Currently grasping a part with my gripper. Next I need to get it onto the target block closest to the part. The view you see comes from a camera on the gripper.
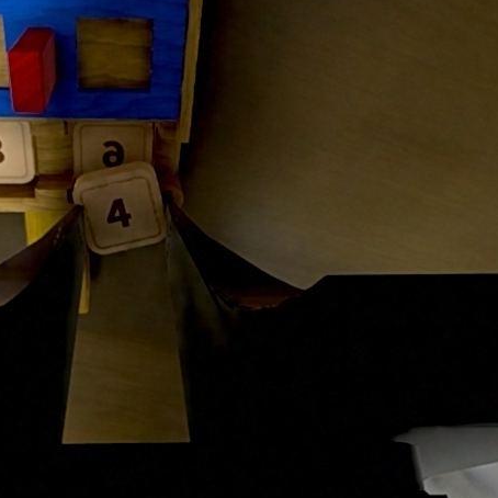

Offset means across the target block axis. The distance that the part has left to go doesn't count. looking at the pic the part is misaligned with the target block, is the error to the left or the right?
to the right

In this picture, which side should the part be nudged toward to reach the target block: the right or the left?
It should be nudged toward the left.

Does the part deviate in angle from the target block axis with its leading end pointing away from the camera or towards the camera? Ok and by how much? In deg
10 deg away

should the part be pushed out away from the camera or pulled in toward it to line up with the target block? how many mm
pulled in toward the camera, 14 mm

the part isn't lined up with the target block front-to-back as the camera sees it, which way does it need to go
forward, toward the camera

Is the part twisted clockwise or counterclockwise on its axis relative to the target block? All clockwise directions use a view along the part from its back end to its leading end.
counterclockwise

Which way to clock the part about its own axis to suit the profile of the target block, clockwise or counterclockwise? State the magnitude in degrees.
15 deg clockwise

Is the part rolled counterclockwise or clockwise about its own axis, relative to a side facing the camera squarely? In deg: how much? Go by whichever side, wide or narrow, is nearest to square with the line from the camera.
16 deg counterclockwise

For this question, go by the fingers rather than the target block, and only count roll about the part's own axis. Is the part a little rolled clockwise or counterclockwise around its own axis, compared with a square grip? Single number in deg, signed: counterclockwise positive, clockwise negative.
13
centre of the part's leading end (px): (121, 203)
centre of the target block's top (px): (112, 154)
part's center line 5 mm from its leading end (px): (121, 209)
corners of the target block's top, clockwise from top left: (70, 117), (154, 117), (150, 187), (73, 187)
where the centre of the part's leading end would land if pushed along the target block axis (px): (121, 187)
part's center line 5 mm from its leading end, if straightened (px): (121, 212)
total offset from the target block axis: 14 mm
